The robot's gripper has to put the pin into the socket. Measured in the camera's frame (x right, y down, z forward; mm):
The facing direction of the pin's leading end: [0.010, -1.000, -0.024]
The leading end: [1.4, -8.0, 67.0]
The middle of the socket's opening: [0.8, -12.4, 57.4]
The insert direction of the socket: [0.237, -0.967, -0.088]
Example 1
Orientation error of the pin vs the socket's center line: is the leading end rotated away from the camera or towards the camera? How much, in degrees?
away, 4°

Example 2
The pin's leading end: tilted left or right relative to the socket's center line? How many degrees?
left, 13°

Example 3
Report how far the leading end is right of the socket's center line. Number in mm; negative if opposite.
1.8

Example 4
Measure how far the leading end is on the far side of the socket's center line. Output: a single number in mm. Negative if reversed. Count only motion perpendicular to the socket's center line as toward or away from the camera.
9.2
